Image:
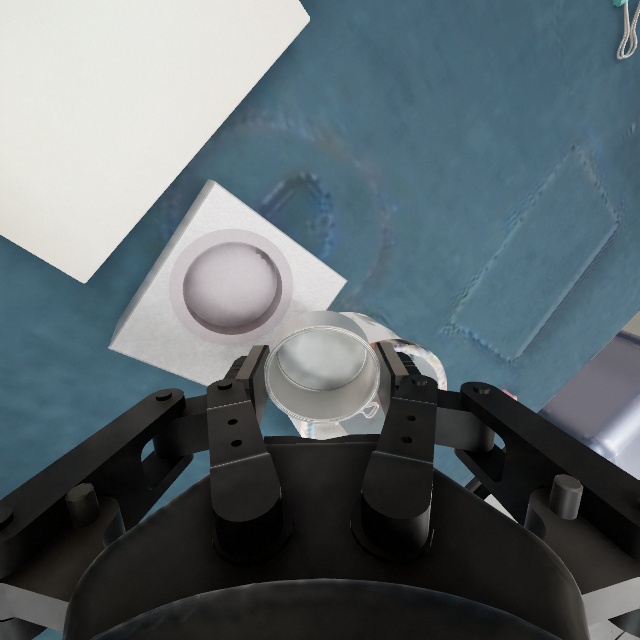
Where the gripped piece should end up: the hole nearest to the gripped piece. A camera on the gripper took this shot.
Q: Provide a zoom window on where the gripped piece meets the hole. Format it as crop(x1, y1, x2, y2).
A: crop(100, 190, 400, 490)
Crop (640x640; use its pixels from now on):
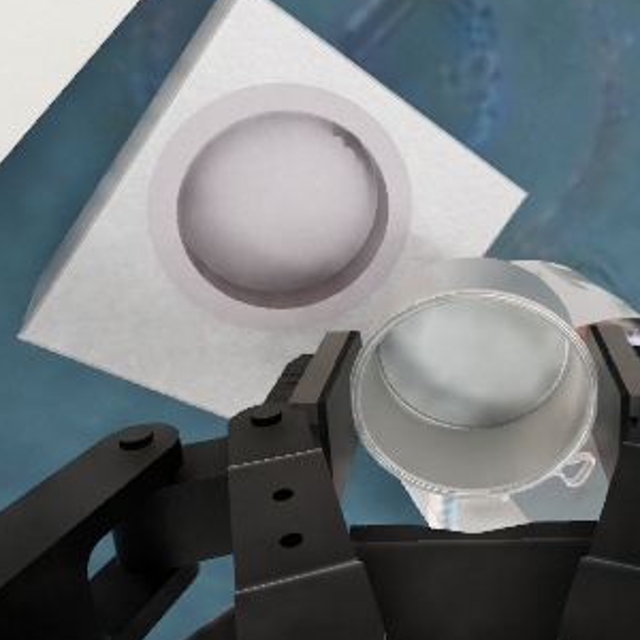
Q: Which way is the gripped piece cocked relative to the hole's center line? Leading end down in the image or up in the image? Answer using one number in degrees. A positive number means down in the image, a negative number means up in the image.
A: -0.9
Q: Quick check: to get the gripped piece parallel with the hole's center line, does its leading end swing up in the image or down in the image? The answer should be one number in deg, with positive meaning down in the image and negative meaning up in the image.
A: 0.9
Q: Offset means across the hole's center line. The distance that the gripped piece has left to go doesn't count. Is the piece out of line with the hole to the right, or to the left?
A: right
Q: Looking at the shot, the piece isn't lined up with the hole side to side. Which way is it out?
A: Right
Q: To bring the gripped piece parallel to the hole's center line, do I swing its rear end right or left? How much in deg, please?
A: 21.2 degrees right
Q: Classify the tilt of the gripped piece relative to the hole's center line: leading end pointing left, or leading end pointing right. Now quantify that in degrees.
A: 21.2 degrees right
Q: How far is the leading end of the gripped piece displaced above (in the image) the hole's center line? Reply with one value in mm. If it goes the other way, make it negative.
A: -25.3
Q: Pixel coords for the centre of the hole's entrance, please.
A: [288, 215]
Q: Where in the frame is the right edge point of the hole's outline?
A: [388, 202]
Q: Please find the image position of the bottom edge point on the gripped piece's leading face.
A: [472, 430]
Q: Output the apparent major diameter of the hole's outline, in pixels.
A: 213
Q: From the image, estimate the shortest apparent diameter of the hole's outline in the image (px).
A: 198
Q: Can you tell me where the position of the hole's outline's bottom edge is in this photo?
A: [298, 307]
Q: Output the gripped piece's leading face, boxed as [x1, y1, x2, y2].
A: [371, 254, 575, 430]
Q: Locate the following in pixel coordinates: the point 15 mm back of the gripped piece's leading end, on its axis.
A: [473, 385]
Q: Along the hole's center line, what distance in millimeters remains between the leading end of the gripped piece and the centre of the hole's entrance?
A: 34.5 mm
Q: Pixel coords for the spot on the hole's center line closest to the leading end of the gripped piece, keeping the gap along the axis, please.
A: [315, 269]
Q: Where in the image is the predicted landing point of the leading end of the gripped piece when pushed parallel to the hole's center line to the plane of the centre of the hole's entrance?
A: [425, 288]
